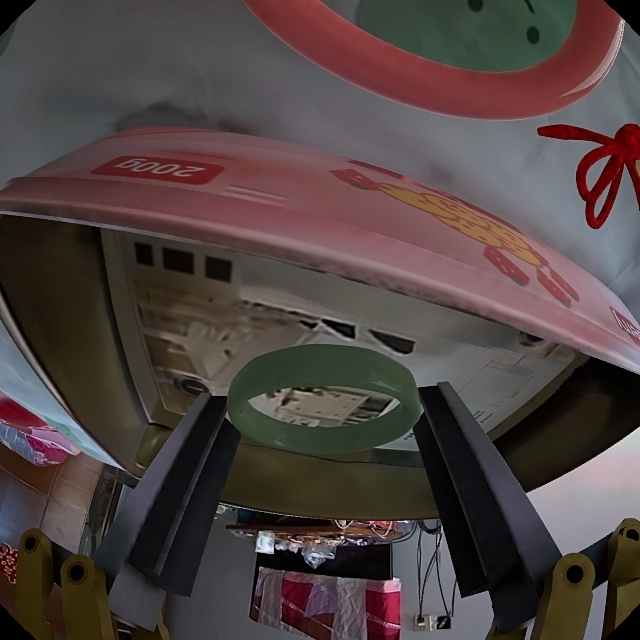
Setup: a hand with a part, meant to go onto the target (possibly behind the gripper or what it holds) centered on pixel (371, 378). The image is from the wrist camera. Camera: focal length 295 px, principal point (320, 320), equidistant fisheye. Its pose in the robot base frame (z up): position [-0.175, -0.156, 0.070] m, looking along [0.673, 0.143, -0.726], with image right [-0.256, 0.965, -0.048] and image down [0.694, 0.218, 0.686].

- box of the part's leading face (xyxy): [233, 340, 414, 429]
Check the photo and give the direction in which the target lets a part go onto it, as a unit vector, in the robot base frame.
[0.00, 0.00, -1.00]
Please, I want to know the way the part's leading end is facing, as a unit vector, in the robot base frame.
[-0.07, -0.05, -1.00]
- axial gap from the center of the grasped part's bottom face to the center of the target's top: 8 mm
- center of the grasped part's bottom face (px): (324, 397)
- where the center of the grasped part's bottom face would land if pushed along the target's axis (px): (324, 378)
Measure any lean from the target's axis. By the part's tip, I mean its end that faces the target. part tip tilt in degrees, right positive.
-2
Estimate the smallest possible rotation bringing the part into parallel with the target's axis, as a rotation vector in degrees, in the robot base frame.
[3, -4, 0]
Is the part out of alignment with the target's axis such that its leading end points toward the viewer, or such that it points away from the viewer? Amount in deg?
5° toward
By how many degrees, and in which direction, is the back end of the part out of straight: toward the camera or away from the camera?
5°, away from the camera
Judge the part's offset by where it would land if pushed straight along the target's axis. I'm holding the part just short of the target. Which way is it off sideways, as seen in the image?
Left.
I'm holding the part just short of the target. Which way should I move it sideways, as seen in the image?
Right.
